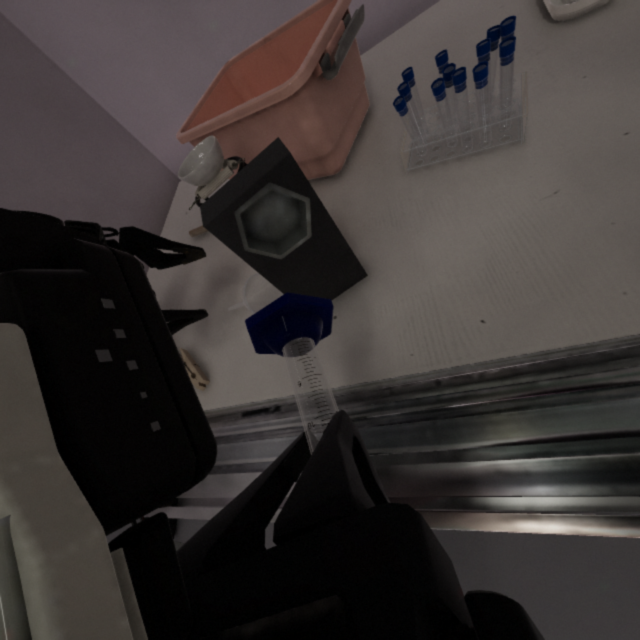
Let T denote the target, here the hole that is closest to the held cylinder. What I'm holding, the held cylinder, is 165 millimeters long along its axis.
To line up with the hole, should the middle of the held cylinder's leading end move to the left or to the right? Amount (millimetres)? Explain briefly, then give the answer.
Leading end at (291, 324), hole at (276, 225)
Gap along the axis ≈ 109.3 mm
Pushed straight in, it lands at (256, 231)
Its miss has a component of 20.8 px to the left
Scale that way ≈ 1.15 px/mm
Offset = 20.8 / 1.15 = 18.1 mm
=> 18.1 mm right
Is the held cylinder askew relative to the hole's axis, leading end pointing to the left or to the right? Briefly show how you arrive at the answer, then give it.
Leading end at (291, 324)
50 mm back along its center line: (315, 399)
If it were straight, that would be at (318, 395)
The difference has a component of 4.4 px to the left
At about 1.94 px/mm, that's 4.4 / 1.94 = 2.3 mm
Its back end leans asin(2.3 / 50) = 3° that way, so its leading end points to the right
=> Right
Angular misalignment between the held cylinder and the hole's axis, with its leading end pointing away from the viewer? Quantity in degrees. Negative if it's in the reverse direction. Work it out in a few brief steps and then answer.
Leading end at (291, 324)
50 mm back along its center line: (315, 399)
If it were straight, that would be at (318, 395)
The difference has a component of 2.0 px away from the viewer
At about 0.77 px/mm, that's 2.0 / 0.77 = 2.6 mm
Its back end leans asin(2.6 / 50) = 3° that way, so its leading end points toward the viewer
=> -3
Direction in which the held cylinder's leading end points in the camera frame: [-0.31, -0.77, 0.56]
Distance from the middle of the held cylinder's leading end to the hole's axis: 18.1 mm
